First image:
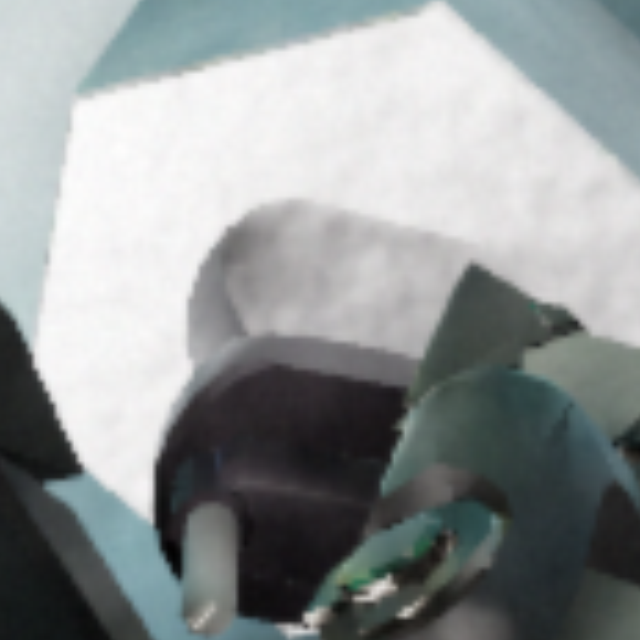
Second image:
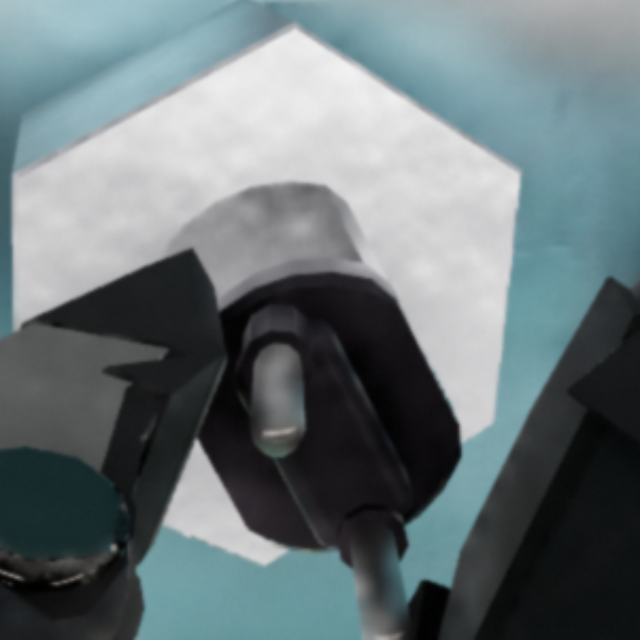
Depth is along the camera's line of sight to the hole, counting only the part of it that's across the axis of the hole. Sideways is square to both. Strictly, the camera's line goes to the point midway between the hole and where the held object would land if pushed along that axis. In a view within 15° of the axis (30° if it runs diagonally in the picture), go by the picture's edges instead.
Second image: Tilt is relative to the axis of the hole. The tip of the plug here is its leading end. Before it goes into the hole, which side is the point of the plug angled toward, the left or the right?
It's angled toward the right.

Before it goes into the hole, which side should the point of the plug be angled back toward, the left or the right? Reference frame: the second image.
It should be angled back toward the left.

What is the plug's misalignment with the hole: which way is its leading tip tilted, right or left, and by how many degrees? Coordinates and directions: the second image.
Right, 9 degrees

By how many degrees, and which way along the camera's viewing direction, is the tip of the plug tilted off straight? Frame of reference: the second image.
10° away from the camera
